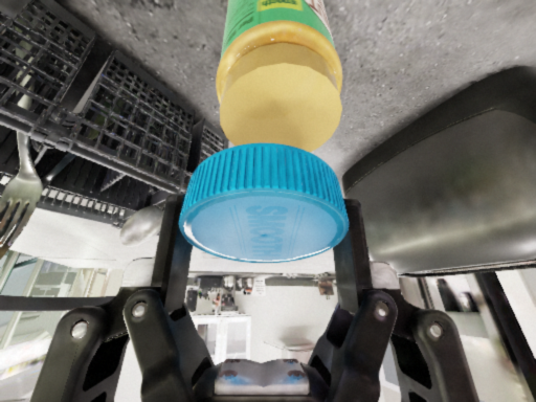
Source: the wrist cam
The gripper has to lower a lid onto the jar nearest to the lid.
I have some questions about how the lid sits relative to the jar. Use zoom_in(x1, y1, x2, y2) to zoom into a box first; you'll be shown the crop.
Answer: zoom_in(60, 0, 380, 320)
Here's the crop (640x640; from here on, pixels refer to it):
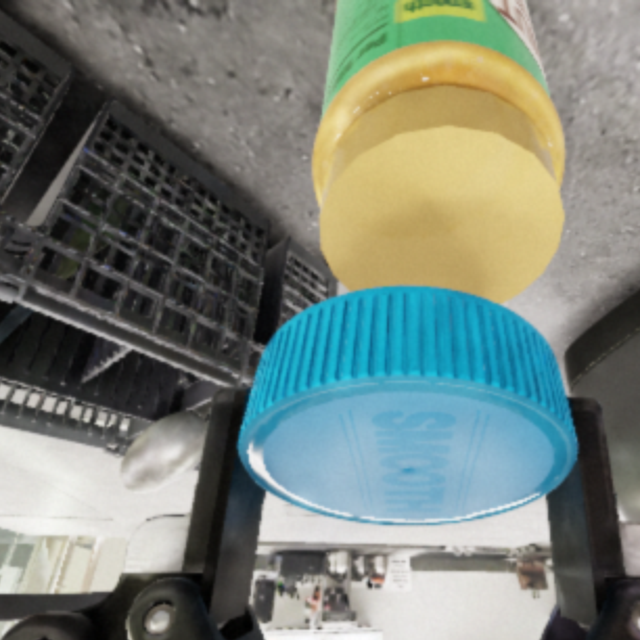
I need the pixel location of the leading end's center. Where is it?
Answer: [409, 398]
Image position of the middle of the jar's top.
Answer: [440, 247]
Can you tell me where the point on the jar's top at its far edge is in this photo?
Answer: [438, 320]
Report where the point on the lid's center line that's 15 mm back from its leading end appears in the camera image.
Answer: [408, 452]
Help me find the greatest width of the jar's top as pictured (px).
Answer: 245
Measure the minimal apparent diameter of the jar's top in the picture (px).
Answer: 190
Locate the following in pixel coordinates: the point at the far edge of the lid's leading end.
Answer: [415, 462]
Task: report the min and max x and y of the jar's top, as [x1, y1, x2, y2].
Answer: [318, 126, 562, 319]
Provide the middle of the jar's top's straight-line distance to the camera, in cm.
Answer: 12.5 cm
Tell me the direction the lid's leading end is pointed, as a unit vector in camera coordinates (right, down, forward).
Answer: [0.00, -0.82, 0.57]
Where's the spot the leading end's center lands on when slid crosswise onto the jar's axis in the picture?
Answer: [446, 386]
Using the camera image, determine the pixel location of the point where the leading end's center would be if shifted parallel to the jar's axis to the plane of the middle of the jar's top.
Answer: [408, 265]
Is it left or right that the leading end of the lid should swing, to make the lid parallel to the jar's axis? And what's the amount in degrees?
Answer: 0°
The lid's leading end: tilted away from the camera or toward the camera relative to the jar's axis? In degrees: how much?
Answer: 9° away
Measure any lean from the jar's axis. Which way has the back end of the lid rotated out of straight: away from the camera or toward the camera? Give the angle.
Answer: Toward the camera, 9°
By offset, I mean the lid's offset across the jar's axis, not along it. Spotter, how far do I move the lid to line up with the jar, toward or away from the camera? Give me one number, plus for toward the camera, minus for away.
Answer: +6.2 mm
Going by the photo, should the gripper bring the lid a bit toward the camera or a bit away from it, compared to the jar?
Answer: A bit toward the camera, 6.2 mm.
